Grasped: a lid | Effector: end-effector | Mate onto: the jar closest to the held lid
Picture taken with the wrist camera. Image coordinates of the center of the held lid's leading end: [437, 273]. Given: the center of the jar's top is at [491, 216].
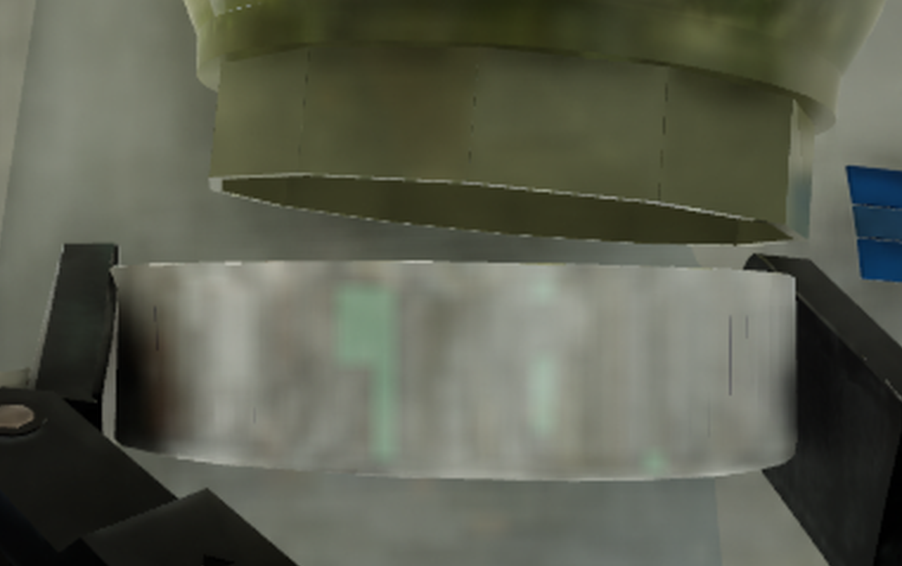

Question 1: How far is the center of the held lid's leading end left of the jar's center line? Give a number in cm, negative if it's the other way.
+0.6
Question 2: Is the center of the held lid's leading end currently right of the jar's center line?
no
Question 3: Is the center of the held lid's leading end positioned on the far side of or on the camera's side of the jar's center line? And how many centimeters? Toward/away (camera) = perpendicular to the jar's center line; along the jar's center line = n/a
Hard to tell from this view: somewhere between 1.3 cm to the camera's side and 0.3 cm to the far side. I'd look again from closer, or from another side.
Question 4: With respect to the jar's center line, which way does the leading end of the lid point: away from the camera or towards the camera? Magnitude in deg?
0 degrees
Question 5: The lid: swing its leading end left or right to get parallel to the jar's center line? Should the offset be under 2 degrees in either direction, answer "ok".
right
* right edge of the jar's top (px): [798, 244]
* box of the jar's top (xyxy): [207, 178, 805, 247]
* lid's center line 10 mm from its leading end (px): [437, 362]
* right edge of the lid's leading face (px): [786, 277]
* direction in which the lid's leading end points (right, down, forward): [0.02, -0.99, 0.12]
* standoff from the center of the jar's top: 0.7 cm
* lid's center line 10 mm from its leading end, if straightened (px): [429, 361]
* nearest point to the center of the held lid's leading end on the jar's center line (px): [486, 279]
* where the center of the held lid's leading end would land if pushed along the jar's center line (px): [443, 209]
